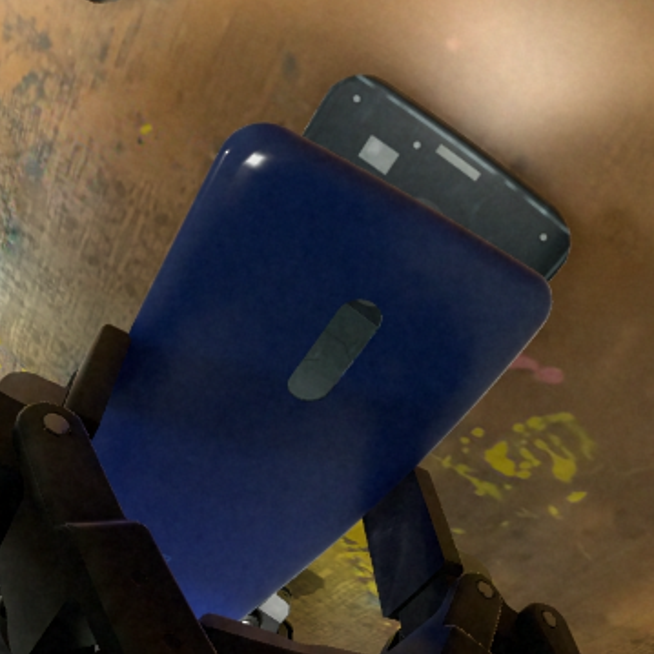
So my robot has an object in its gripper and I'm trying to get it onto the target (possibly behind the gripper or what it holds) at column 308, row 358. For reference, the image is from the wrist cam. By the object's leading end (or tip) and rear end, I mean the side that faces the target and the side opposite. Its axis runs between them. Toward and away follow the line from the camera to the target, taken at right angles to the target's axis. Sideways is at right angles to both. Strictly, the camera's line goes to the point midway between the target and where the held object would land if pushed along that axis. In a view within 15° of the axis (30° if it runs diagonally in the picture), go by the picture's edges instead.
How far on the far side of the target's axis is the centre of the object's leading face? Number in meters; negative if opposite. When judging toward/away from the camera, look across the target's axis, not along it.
0.0040
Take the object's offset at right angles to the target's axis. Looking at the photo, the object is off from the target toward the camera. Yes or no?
No
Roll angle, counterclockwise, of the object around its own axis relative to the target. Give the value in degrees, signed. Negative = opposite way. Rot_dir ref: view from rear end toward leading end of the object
2
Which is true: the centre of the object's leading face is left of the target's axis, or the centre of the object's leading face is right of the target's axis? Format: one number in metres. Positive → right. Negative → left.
-0.0002
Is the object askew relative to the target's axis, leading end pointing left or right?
left
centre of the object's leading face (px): [231, 472]
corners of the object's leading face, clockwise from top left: [242, 104], [565, 290], [224, 629], [24, 553]
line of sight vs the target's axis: 38 deg
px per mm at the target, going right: 3.0
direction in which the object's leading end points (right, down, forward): [0.12, -0.43, 0.89]
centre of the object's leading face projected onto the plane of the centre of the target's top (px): [303, 366]
